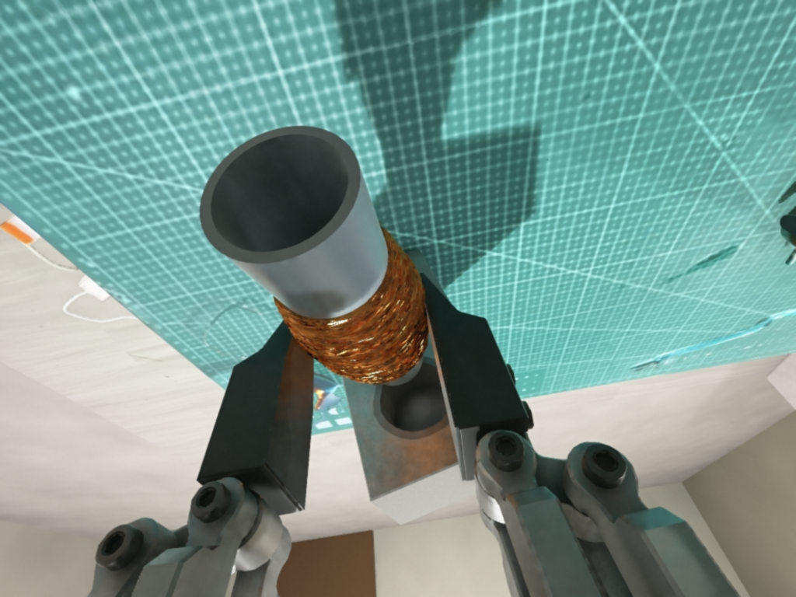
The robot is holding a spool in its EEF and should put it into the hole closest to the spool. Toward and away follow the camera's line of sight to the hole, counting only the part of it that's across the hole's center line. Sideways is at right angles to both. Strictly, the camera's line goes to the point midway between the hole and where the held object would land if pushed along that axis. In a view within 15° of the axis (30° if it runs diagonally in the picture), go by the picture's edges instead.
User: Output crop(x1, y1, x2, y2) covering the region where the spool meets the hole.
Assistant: crop(130, 107, 620, 597)
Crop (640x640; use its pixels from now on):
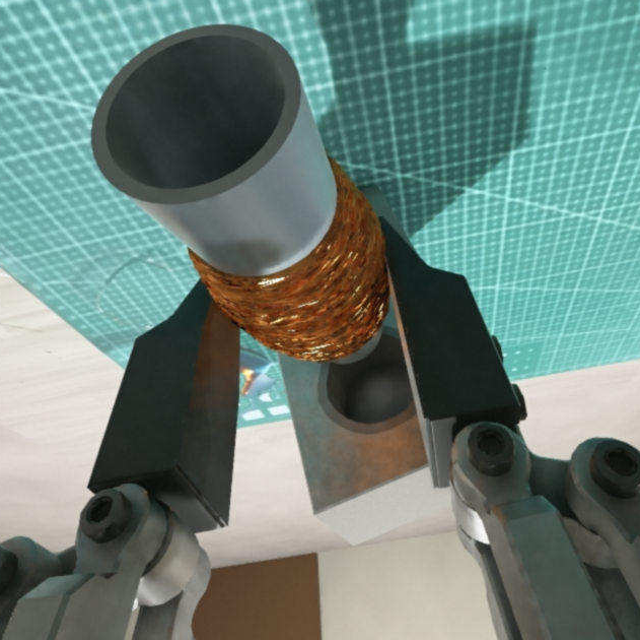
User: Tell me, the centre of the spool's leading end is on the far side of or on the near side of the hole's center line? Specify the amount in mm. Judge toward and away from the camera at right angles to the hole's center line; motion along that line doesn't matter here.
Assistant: Far side, 17.4 mm
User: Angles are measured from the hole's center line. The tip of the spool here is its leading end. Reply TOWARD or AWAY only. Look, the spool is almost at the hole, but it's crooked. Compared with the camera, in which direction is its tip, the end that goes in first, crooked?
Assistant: AWAY
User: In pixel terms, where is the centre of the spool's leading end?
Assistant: (344,325)
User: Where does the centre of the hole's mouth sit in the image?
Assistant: (372,376)
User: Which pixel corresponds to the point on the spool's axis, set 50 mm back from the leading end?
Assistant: (310,274)
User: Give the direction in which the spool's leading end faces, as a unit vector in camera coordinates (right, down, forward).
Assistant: [0.14, 0.38, 0.91]
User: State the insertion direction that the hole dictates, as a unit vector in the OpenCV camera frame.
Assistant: [0.23, 0.64, 0.73]
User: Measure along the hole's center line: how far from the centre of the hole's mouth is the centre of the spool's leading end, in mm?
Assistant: 6.0 mm
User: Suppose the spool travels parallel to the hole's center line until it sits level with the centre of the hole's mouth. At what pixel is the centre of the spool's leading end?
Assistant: (348,334)
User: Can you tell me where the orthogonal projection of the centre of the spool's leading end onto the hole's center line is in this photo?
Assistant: (368,367)
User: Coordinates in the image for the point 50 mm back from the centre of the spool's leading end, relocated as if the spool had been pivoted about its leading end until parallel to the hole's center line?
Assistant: (295,219)
